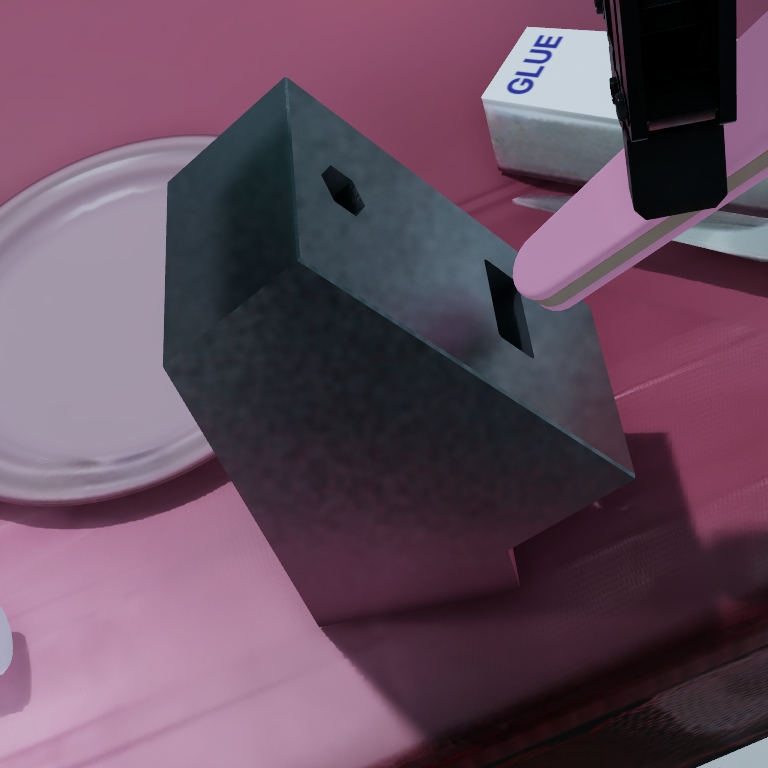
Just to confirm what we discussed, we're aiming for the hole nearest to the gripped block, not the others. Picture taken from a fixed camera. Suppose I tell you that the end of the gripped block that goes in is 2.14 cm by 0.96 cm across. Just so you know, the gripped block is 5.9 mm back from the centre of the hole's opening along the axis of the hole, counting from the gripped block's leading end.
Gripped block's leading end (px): [526, 291]
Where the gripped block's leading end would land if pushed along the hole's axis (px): [506, 304]

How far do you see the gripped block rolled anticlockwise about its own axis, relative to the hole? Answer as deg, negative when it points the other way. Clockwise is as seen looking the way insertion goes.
5

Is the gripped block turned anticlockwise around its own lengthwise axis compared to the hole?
Yes
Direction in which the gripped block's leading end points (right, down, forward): [-0.67, 0.54, 0.51]
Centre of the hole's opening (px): [508, 308]
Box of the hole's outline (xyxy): [483, 257, 535, 360]

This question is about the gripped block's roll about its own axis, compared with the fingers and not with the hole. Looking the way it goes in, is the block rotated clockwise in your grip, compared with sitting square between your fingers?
No
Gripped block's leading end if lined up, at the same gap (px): [529, 294]
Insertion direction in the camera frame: [-0.72, 0.49, 0.49]

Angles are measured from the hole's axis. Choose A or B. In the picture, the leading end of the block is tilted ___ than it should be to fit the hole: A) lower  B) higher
A

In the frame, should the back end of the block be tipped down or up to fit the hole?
down
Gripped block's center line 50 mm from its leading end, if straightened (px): [713, 162]
